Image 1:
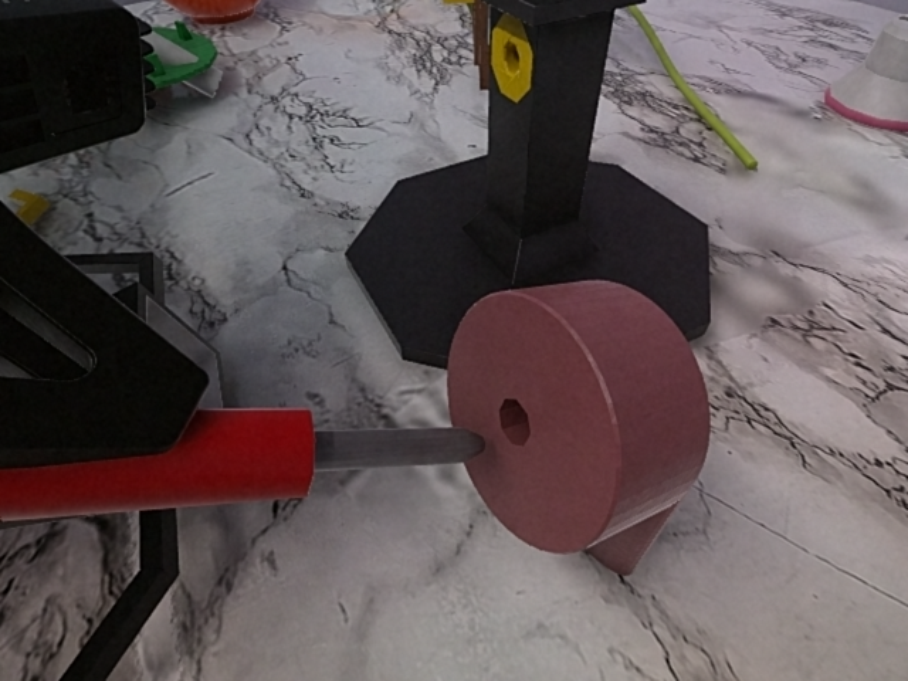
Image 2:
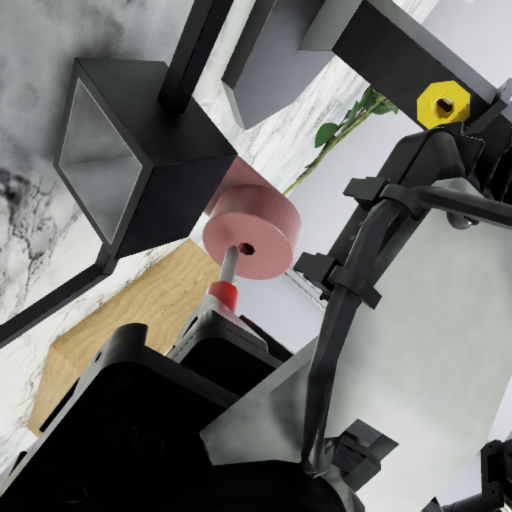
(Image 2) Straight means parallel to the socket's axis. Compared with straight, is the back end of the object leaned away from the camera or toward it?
Toward the camera
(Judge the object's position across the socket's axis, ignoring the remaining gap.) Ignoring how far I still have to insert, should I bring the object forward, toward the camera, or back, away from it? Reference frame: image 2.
I should bring it back.
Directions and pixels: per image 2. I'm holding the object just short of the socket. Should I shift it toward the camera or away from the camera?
I should shift it away from the camera.
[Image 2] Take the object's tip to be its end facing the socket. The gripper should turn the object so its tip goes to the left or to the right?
So the tip goes to the right.
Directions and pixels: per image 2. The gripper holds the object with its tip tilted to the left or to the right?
The tip is tilted to the left.
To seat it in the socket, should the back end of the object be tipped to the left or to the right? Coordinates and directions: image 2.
left
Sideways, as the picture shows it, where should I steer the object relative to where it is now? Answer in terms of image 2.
Further right
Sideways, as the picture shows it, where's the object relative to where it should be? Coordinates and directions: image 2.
Too far left
